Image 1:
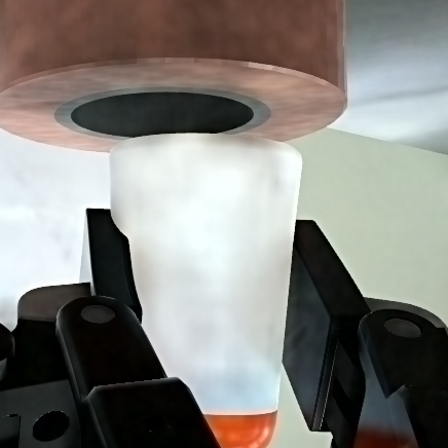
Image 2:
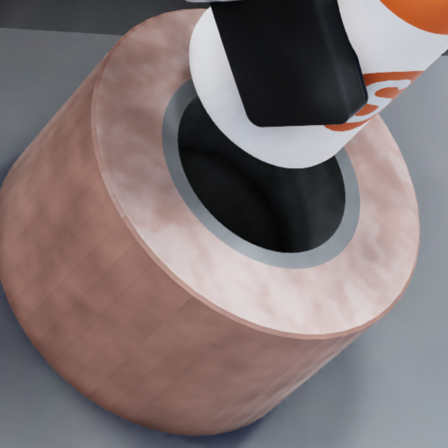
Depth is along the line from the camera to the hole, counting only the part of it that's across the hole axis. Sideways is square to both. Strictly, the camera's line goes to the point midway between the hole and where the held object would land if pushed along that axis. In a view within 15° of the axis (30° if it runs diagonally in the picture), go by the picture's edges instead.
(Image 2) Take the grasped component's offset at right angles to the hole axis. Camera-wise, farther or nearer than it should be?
Farther
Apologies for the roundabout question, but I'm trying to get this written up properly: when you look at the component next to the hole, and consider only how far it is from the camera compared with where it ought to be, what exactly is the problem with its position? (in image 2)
It's too far from the camera
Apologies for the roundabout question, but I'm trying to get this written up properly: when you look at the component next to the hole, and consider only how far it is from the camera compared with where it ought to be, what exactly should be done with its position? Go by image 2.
Move it closer to the camera
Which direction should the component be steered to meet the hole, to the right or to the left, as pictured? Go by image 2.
It should be steered to the right.
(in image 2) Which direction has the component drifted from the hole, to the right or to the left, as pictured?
It has drifted to the left.
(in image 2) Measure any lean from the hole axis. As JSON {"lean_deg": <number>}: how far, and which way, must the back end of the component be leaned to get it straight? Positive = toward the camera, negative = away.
{"lean_deg": -1.9}
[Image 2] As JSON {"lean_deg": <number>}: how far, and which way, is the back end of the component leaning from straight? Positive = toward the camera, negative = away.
{"lean_deg": 1.9}
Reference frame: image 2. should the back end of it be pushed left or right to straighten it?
left
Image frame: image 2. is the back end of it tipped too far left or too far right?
right
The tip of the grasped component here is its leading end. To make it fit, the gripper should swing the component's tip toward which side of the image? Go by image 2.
Right
